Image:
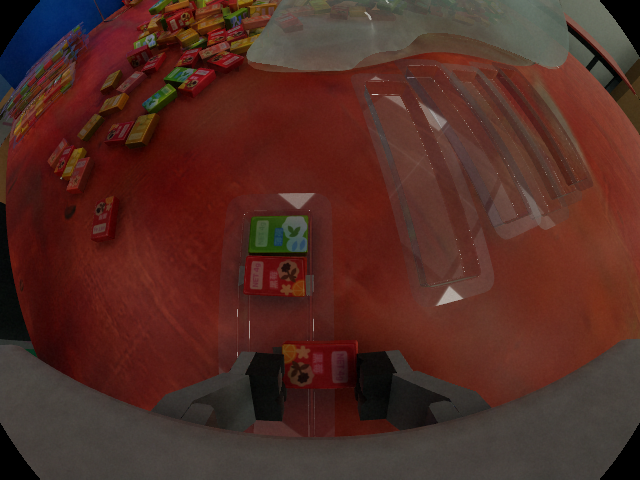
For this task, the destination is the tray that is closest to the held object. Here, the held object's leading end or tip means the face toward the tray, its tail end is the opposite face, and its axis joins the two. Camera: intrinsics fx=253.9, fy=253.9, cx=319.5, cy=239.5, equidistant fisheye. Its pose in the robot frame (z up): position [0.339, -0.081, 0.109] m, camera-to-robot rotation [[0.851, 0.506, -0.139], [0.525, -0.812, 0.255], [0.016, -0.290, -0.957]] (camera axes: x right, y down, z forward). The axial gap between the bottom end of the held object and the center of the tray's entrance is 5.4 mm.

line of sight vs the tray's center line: 14 deg
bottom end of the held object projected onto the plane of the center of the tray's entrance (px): (321, 359)
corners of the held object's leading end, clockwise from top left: (284, 339), (358, 338), (357, 383), (285, 383)
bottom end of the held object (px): (321, 362)

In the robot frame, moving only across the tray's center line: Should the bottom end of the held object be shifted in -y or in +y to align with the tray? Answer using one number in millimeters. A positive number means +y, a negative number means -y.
-10.4

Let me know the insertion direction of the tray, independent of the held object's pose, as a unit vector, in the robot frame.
[0.00, 0.00, -1.00]

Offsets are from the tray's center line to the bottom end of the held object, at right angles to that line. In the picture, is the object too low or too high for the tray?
It's too high in the picture.

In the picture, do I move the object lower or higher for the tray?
Move it lower in the picture.

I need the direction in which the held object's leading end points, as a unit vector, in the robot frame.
[-0.06, 0.11, -0.99]

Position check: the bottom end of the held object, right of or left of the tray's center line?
right

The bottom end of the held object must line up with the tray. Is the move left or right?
left

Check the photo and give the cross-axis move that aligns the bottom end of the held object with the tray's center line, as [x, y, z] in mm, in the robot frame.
[-14.3, -10.4, 0.0]
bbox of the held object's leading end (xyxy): [284, 338, 358, 383]
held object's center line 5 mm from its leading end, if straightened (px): (322, 365)
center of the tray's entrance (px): (274, 361)
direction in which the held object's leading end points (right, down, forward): [-0.01, 0.17, 0.99]
